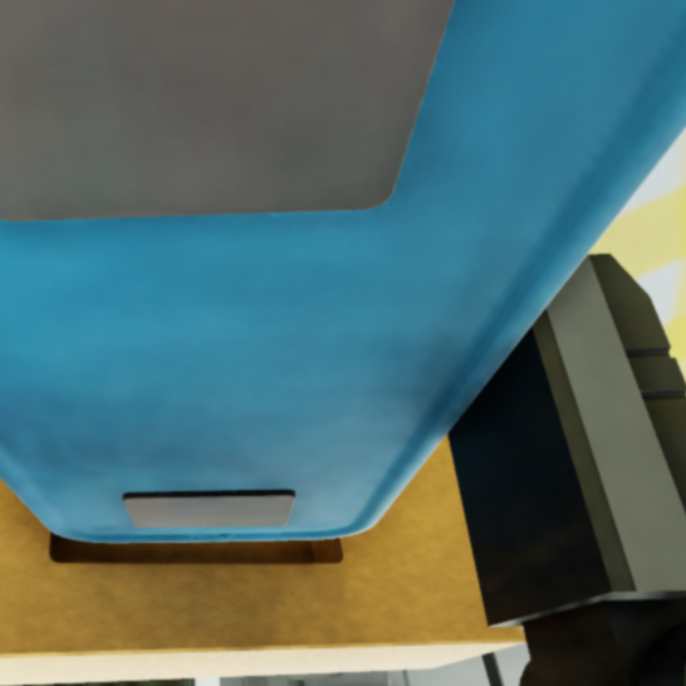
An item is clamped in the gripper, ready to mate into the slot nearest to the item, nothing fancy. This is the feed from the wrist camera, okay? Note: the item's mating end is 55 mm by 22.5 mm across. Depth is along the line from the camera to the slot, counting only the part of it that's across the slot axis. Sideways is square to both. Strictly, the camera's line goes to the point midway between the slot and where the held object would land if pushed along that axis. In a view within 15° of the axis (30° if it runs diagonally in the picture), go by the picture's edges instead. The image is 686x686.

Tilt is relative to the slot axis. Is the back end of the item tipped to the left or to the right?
left
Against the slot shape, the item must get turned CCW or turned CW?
CCW
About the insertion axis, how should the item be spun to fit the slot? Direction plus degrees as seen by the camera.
CCW 3°
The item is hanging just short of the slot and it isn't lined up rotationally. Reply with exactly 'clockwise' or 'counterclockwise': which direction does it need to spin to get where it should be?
counterclockwise
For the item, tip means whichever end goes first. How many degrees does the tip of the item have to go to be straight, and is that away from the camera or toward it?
11°, toward the camera
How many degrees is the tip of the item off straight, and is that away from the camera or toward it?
11°, away from the camera
